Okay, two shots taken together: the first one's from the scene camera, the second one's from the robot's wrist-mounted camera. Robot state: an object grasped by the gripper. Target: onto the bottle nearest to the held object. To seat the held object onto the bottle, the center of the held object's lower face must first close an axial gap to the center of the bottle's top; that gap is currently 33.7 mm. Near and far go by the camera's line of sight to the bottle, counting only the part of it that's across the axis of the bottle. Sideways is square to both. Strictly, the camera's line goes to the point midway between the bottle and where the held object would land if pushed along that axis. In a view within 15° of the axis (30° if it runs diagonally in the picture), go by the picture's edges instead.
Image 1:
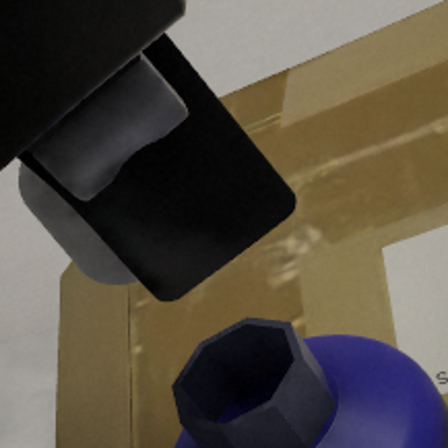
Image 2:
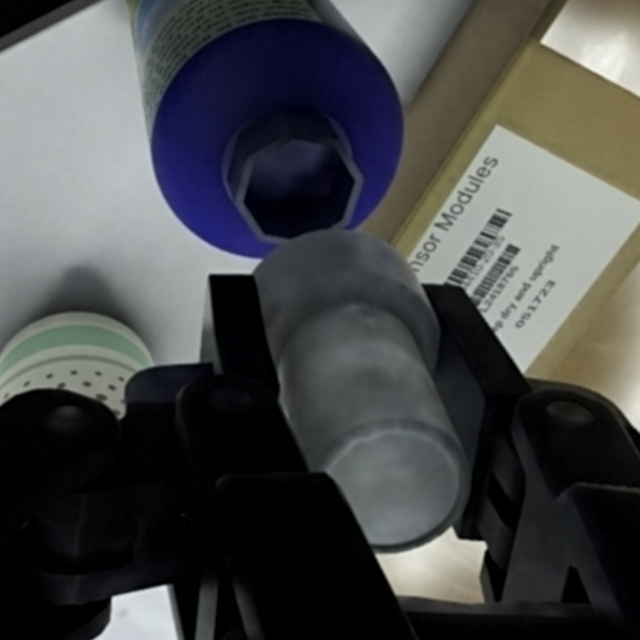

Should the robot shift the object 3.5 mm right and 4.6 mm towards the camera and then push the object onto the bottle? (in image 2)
No. Tilt the object's back end 4° away from the camera, pivoting on its leading end. Then make that move, and push it straight on.
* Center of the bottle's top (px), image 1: (235, 372)
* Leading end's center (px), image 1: (159, 203)
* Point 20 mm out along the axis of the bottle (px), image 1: (172, 288)
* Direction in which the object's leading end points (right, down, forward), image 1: [0.54, 0.55, 0.64]
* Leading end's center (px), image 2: (329, 313)
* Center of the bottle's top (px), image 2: (299, 191)
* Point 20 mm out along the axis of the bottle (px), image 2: (322, 241)
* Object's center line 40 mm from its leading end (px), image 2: (382, 463)
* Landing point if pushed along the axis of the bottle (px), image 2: (290, 220)
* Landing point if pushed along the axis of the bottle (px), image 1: (267, 355)
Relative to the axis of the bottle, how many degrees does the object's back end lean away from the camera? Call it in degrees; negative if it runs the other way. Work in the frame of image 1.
-3
